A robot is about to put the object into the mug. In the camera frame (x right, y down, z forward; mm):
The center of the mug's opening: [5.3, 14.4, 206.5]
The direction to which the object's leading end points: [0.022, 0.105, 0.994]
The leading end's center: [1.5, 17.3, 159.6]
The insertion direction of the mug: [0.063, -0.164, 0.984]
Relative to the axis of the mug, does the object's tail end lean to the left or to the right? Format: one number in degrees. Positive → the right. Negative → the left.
+2.2
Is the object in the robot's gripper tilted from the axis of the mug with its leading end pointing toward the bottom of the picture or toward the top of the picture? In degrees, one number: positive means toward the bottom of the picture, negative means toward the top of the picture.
+15.4
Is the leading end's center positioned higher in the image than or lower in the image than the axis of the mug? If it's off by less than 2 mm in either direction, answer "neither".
higher
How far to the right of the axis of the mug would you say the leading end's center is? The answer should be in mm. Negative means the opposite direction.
-1
